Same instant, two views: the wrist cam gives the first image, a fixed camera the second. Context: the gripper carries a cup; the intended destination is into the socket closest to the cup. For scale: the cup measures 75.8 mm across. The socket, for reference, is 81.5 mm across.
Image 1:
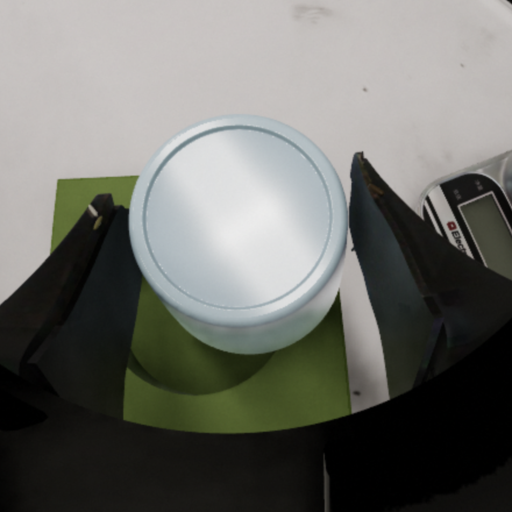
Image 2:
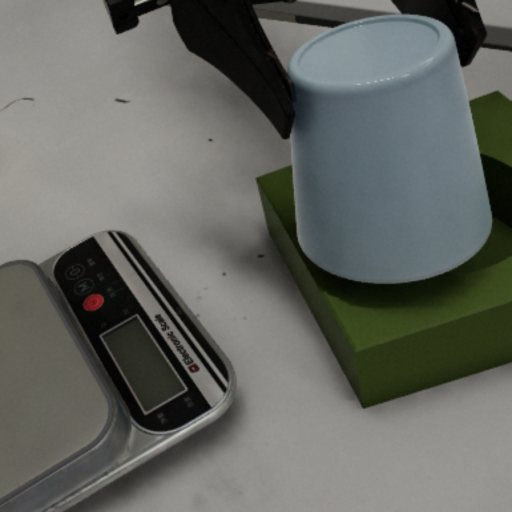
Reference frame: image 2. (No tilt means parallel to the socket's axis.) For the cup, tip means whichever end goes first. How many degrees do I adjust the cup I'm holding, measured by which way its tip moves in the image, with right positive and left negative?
-3°
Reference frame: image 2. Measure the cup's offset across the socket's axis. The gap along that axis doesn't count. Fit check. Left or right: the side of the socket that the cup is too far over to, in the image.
Left
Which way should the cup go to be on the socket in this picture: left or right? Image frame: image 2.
right
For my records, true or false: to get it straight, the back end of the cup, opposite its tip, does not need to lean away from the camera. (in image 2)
True
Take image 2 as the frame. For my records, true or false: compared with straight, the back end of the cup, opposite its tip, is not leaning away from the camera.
False
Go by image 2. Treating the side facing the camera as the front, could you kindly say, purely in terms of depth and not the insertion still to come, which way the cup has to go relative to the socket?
Toward the back
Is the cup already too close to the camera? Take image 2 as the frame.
Yes
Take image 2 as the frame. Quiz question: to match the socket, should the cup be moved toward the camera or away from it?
Away from it
